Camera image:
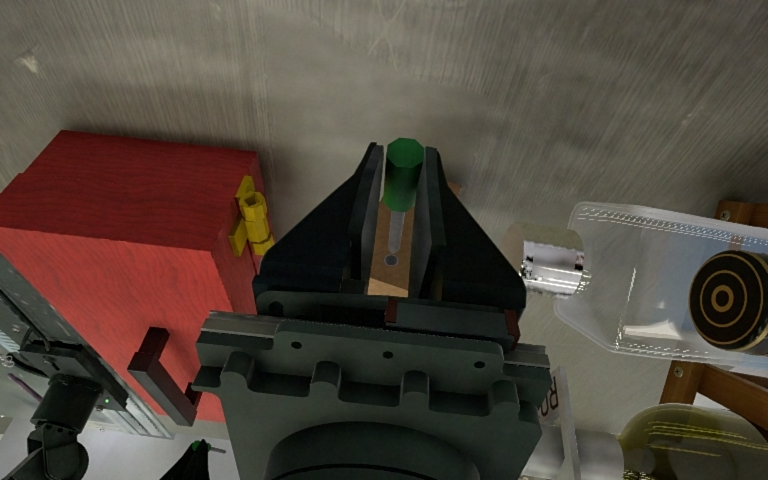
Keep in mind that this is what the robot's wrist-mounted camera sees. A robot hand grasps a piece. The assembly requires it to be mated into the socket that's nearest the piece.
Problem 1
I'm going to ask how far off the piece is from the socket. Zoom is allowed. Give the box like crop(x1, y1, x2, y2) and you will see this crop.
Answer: crop(360, 190, 460, 290)
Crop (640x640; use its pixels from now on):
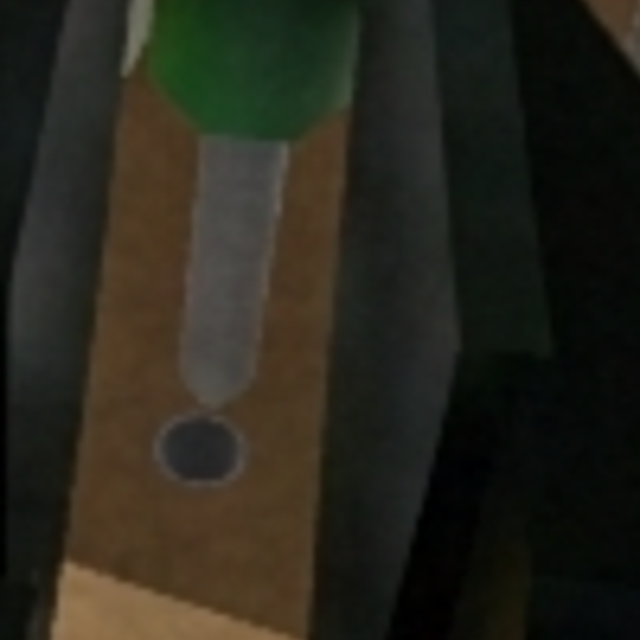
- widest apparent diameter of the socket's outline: 81 px
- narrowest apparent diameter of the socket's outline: 65 px

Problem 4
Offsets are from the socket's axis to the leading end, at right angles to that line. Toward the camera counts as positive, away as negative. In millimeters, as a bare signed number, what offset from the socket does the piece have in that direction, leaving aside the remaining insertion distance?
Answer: 7

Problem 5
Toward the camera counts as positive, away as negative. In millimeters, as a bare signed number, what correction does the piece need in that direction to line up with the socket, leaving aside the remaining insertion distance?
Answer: -7

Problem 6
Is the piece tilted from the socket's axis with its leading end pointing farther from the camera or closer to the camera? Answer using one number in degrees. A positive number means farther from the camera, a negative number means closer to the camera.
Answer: 10
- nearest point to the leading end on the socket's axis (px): [216, 326]
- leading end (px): [213, 390]
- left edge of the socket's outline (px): [160, 444]
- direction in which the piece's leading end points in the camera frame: [-0.04, 0.48, 0.87]
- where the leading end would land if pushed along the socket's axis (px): [198, 512]
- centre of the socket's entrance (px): [200, 449]
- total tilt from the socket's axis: 10°
